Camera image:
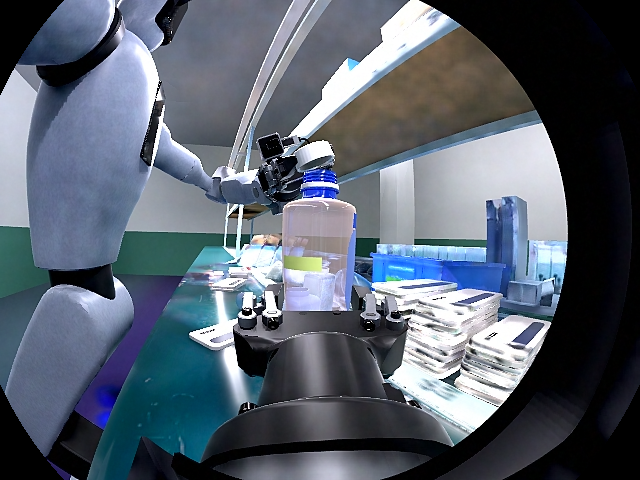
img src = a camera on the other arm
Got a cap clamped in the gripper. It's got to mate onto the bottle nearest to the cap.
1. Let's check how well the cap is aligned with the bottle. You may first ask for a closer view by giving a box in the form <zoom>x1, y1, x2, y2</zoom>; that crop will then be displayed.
<zoom>260, 110, 360, 210</zoom>
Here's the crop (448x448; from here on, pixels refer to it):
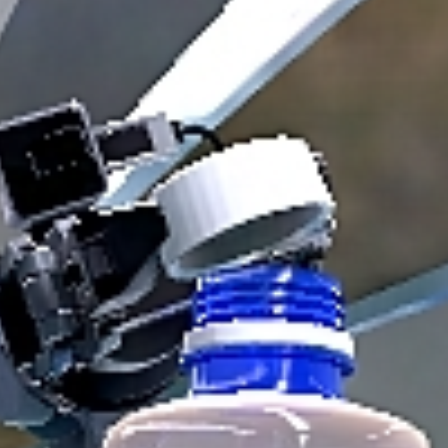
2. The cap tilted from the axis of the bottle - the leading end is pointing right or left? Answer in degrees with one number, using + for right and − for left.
24
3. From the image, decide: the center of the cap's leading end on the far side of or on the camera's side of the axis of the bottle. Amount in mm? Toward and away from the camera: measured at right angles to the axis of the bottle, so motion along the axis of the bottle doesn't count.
Hard to tell from this view: probably between 8.0 mm to the camera's side and 7.0 mm to the far side. A closer look or another angle would help.
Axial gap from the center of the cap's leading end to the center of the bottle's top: 8.1 mm
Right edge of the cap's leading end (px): [334, 210]
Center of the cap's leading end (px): [251, 241]
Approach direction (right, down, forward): [-0.03, 1.00, 0.00]
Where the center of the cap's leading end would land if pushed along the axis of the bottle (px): [250, 279]
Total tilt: 24°
